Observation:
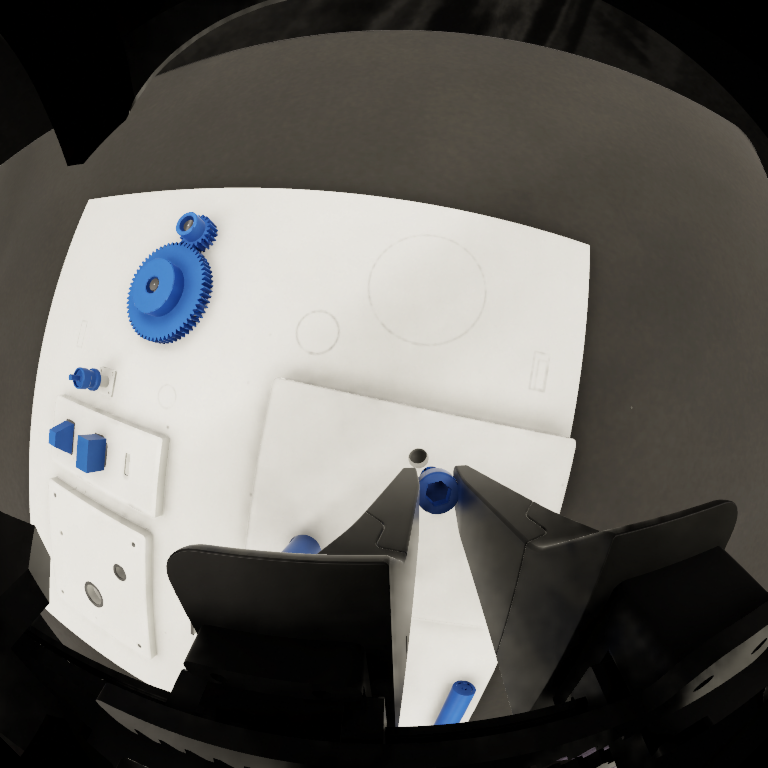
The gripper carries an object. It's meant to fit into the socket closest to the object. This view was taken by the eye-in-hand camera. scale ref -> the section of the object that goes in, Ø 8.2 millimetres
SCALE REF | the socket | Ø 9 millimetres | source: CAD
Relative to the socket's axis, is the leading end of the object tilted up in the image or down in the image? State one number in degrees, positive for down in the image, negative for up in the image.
1

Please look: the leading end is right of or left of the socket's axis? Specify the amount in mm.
Right, 3.6 mm

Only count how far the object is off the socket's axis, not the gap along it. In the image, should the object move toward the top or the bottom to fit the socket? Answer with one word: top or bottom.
top

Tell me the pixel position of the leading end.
(430, 477)

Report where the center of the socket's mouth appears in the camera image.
(418, 458)

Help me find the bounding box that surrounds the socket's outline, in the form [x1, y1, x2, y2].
[408, 448, 428, 468]

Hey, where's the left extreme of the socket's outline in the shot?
(408, 458)

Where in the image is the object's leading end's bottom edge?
(430, 488)

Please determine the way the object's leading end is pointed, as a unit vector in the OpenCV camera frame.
[0.06, 0.09, 0.99]

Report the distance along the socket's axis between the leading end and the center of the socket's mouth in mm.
Can't tell exactly from nearly end-on: roughly 29 to 46 mm. A side view would help.

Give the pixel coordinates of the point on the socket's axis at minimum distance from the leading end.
(420, 470)

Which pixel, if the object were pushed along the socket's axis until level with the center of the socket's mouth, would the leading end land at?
(426, 463)

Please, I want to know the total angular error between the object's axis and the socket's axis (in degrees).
2 degrees
